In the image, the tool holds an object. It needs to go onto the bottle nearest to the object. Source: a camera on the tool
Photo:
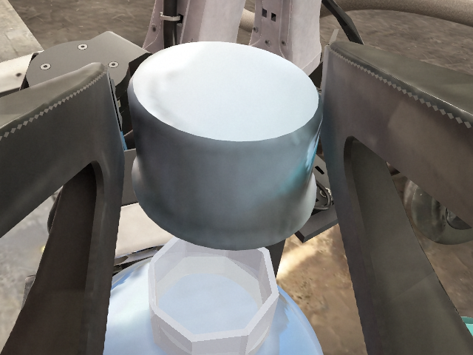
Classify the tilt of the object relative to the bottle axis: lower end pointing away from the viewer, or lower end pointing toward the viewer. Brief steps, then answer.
If it were straight, the object would be seen about 43° from end-on
It's seen about 47° from end-on
Its rear end leans 47 - 43 = 4° away from the viewer, so its lower end points toward the viewer
=> Toward

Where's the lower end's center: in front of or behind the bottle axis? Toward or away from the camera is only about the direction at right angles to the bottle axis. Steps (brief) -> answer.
Lower end at (224, 180), bottle at (213, 277)
Gap along the axis ≈ 21.9 mm
Pushed straight on, it lands at (219, 247)
Its miss has a component of 30.1 px away from the viewer
Scale that way ≈ 3.96 px/mm
Offset = 30.1 / 3.96 = 7.6 mm
=> Behind

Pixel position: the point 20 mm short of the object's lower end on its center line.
(234, 89)

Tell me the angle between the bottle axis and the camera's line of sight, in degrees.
31°

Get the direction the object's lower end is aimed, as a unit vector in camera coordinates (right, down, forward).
[-0.09, 0.73, 0.68]

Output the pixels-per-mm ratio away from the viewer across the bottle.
4.2

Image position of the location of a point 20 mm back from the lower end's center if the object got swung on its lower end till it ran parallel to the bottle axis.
(231, 94)
